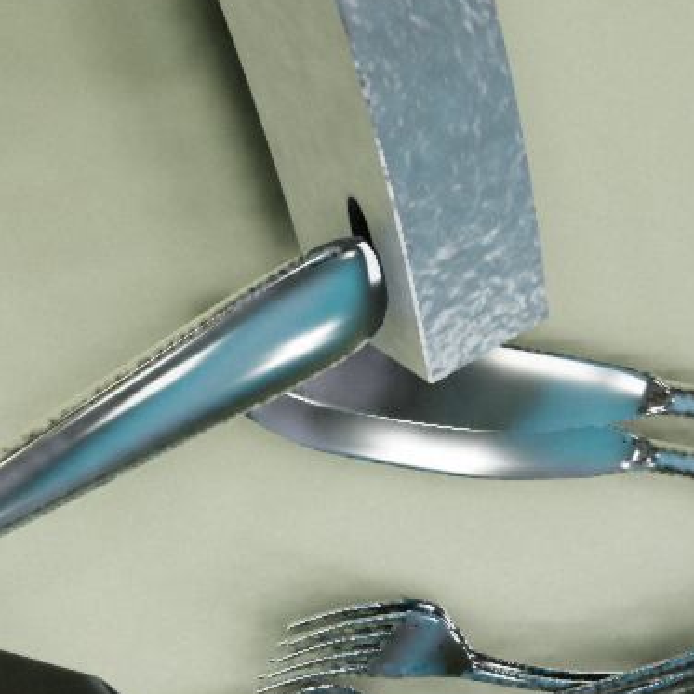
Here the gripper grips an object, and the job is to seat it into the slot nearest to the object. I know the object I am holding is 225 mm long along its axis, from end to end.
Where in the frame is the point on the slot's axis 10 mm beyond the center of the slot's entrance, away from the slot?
(312, 283)
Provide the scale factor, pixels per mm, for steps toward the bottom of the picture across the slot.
6.8
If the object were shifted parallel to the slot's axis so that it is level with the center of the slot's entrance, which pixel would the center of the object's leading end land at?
(382, 276)
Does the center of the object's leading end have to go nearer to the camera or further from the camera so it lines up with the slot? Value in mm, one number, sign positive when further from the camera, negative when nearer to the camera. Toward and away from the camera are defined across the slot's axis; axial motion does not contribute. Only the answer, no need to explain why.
1.7
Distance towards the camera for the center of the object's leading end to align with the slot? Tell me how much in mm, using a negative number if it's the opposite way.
-1.7
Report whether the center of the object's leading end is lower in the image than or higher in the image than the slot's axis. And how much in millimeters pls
3.7 mm lower
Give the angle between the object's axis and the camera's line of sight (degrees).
59
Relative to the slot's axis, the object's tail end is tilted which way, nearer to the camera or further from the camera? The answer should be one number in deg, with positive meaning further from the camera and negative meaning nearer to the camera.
-5
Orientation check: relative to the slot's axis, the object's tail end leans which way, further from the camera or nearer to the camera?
Nearer
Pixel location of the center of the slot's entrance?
(366, 256)
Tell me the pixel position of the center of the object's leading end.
(381, 276)
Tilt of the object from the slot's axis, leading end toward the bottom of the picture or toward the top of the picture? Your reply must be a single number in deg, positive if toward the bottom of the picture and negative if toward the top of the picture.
-2
